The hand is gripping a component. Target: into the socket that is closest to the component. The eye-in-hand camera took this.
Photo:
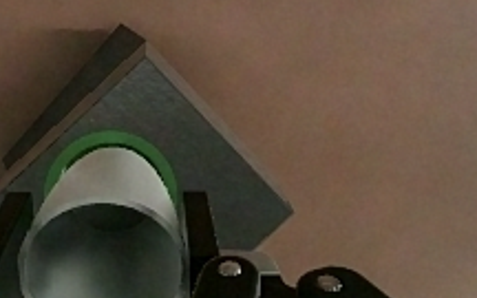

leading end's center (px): [113, 184]
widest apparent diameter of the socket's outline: 110 px
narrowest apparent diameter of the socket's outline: 107 px
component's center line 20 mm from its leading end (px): [108, 228]
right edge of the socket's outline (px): [164, 205]
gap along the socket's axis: 36 mm
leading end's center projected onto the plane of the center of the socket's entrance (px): [119, 145]
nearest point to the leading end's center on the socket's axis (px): [102, 246]

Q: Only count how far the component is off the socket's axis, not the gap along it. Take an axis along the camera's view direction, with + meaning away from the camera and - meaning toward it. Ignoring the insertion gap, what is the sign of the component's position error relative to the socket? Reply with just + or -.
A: -

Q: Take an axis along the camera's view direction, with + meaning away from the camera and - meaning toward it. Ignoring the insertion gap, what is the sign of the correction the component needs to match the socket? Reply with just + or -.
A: +

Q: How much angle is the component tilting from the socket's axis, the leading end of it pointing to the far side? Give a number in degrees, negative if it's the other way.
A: -12

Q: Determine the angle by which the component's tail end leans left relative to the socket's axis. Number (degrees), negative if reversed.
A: -2

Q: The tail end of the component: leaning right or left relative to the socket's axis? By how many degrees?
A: 2° right
